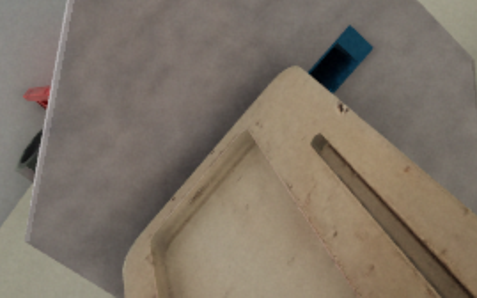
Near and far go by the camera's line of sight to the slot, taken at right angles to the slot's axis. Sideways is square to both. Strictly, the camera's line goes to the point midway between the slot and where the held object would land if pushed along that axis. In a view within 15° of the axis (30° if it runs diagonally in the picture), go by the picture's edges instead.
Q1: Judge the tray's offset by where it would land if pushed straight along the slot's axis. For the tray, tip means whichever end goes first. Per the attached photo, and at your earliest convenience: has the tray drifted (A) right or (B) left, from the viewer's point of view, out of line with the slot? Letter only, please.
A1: B
